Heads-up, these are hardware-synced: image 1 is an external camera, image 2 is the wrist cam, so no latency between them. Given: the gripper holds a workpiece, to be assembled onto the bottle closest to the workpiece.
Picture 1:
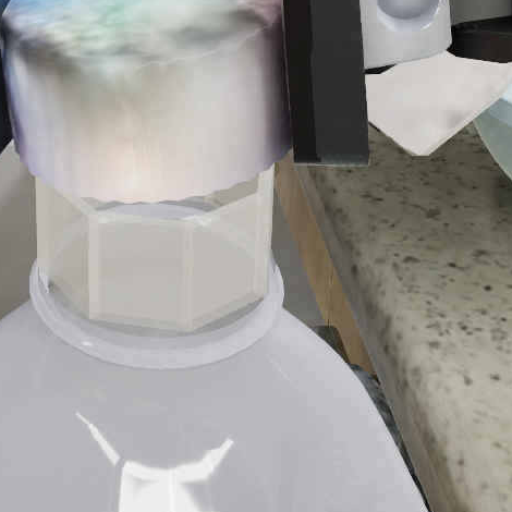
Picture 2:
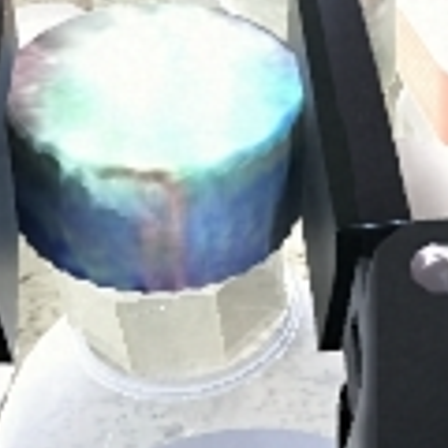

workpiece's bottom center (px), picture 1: (159, 121)
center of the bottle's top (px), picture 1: (156, 158)
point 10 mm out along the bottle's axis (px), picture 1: (157, 80)
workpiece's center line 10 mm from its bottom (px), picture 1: (149, 42)
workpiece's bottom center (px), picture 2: (156, 190)
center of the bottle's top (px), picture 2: (164, 216)
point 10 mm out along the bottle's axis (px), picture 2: (151, 151)
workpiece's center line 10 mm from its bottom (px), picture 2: (154, 121)
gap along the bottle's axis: 5 mm
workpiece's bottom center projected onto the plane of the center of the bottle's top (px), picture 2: (162, 219)
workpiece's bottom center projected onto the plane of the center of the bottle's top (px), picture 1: (159, 156)

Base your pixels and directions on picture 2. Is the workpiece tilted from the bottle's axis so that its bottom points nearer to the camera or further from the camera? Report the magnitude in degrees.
0 degrees

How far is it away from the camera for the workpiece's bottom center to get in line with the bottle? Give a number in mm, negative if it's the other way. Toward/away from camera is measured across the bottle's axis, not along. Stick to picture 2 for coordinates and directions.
0

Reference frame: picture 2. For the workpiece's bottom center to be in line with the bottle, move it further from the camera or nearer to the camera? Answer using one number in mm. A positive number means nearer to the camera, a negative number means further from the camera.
0

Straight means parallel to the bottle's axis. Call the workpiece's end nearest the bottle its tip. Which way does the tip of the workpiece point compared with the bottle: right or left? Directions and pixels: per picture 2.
Left

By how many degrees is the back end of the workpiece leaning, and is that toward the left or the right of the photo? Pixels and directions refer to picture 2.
7°, toward the right.
